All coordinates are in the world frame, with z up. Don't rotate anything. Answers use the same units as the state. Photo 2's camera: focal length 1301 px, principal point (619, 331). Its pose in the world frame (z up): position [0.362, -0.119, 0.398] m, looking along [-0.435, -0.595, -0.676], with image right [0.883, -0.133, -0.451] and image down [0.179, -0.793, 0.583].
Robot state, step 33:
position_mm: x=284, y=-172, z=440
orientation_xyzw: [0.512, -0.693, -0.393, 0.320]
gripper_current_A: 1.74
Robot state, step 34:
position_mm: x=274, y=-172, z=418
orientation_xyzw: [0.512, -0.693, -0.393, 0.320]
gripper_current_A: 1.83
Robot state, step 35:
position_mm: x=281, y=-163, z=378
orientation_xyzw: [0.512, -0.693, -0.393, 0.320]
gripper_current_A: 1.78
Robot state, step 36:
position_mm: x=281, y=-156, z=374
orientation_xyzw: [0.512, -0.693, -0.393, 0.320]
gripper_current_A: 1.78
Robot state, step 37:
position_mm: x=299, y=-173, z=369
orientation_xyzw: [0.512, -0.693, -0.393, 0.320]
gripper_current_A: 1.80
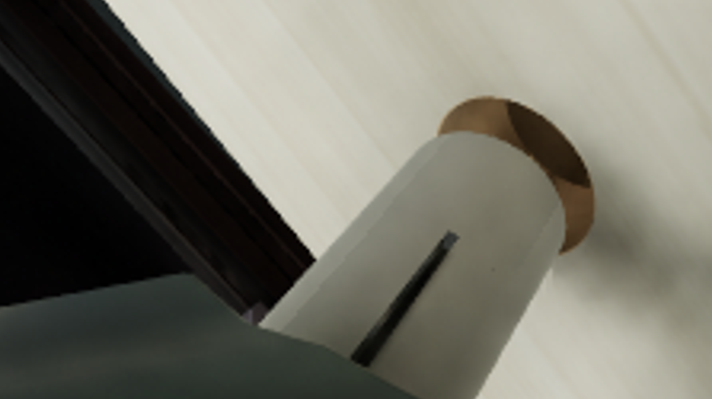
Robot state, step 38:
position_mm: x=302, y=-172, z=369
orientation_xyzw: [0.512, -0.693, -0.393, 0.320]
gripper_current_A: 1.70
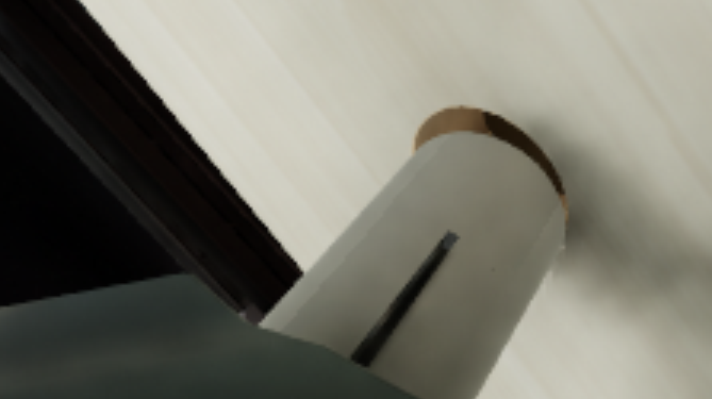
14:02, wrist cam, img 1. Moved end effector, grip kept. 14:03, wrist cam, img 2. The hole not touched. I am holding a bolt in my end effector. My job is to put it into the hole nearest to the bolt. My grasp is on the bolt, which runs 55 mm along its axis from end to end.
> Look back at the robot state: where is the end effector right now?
x=302, y=-172, z=369
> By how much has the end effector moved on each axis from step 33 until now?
x=18, y=0, z=-71
